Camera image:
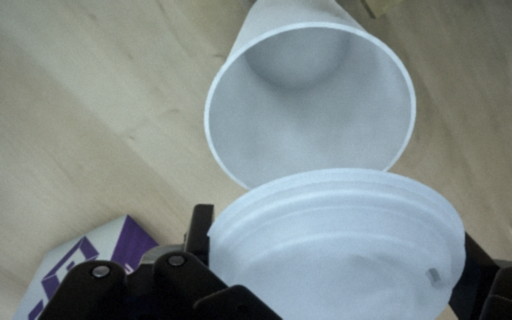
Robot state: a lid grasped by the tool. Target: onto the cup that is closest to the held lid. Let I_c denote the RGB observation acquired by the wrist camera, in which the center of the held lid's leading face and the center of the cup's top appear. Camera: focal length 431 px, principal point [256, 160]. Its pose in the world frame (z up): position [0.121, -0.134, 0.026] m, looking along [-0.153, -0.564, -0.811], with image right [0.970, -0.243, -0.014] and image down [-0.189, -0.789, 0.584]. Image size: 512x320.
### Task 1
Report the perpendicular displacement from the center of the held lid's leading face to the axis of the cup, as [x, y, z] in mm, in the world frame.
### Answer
[1.0, 27.8, 0.0]
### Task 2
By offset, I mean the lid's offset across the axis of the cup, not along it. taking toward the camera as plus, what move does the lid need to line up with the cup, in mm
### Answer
+27.9 mm
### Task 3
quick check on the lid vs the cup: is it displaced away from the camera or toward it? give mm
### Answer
away from the camera, 27.9 mm
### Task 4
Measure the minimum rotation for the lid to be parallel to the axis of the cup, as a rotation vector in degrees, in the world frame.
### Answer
[-6, 2, 0]
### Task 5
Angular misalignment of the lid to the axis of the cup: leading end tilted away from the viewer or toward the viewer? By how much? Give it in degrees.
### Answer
toward, 6°
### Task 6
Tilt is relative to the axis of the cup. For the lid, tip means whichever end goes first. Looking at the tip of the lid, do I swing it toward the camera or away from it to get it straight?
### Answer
Away
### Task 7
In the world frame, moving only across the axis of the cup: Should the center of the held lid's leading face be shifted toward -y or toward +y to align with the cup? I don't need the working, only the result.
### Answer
+y
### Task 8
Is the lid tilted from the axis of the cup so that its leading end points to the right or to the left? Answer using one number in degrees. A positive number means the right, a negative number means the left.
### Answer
1
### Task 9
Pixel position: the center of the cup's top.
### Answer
[308, 126]
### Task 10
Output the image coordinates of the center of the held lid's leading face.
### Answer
[330, 260]
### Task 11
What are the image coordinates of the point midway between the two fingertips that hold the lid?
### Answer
[316, 220]
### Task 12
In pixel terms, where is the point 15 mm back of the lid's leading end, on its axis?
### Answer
[336, 302]
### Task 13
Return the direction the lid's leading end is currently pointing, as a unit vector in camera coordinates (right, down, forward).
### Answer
[0.02, -0.67, 0.74]
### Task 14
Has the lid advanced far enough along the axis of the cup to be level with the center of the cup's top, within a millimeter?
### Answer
no
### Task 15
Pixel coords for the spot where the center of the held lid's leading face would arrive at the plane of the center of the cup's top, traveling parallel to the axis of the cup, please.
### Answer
[318, 184]
